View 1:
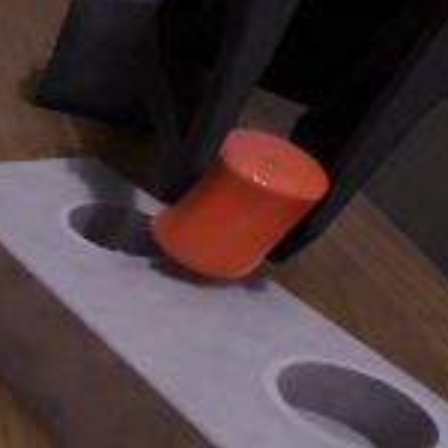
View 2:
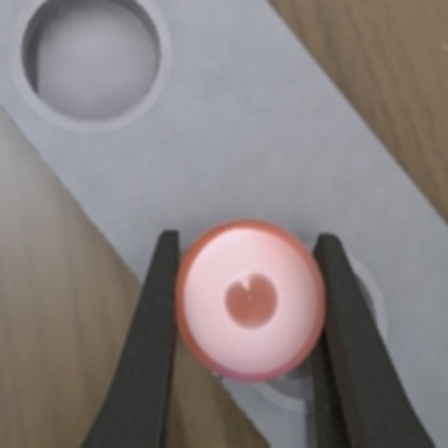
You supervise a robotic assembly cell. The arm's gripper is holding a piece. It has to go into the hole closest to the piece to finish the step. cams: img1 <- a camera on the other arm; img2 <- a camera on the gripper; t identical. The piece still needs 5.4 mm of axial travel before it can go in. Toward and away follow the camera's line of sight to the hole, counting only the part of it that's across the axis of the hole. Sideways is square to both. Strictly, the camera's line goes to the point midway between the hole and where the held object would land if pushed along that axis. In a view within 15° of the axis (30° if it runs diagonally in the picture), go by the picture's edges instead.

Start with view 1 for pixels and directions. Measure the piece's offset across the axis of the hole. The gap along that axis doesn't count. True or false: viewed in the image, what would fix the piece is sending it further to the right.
False

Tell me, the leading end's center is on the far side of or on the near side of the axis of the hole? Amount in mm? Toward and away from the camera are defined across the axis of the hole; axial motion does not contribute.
Near side, 6 mm

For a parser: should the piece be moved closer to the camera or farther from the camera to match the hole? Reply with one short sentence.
It should be moved farther from the camera.

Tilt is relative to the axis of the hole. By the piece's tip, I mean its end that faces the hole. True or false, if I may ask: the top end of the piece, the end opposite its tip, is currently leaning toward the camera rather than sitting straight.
True
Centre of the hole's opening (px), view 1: [123, 229]
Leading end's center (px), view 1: [200, 242]
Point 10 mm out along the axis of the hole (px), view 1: [140, 196]
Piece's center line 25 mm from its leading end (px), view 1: [274, 161]
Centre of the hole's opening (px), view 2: [311, 326]
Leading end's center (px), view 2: [241, 287]
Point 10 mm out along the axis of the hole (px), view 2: [328, 339]
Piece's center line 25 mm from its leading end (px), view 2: [250, 299]
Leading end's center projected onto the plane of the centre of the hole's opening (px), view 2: [235, 282]
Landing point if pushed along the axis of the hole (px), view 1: [190, 260]

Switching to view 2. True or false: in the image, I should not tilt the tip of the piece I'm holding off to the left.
False

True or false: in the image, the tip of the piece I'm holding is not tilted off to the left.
True

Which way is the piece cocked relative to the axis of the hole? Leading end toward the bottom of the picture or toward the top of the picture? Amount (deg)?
Down, 7°
